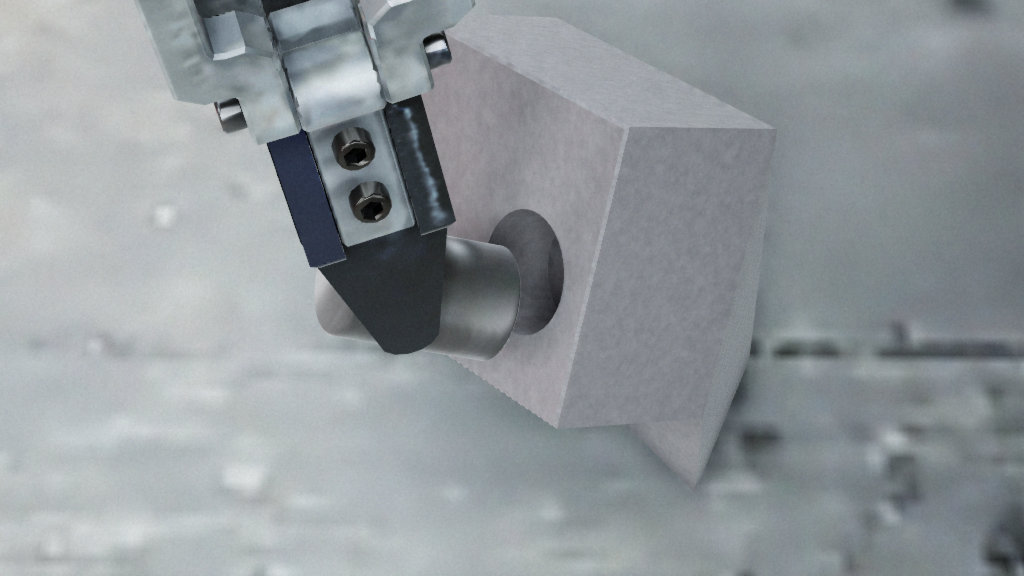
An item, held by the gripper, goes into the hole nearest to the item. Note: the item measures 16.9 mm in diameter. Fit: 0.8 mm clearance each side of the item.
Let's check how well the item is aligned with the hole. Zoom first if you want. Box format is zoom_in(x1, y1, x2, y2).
zoom_in(320, 160, 670, 510)
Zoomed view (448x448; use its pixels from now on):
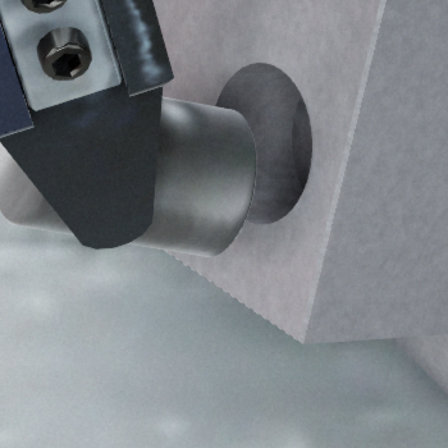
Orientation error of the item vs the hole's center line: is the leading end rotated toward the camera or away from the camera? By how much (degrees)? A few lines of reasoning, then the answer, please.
If it were straight, the item would be seen about 51° from end-on
It's seen about 63° from end-on
Its rear end leans 63 - 51 = 12° away from the camera, so its leading end points toward the camera
Final answer: toward, 12°
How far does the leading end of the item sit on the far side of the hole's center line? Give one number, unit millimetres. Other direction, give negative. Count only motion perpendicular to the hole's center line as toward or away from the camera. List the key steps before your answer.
Leading end at [223, 184], hole at [260, 143]
Gap along the axis ≈ 7.2 mm
Pushed straight in, it lands at [273, 182]
Its miss has a component of 11.5 px toward the camera
Scale that way ≈ 5.49 px/mm
Offset = 11.5 / 5.49 = 2.1 mm
Final answer: -2.1
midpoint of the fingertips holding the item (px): [103, 187]
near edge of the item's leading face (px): [258, 180]
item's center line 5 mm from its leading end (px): [184, 177]
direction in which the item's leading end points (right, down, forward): [0.88, 0.16, 0.45]
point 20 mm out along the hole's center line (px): [121, 147]
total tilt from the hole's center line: 16°
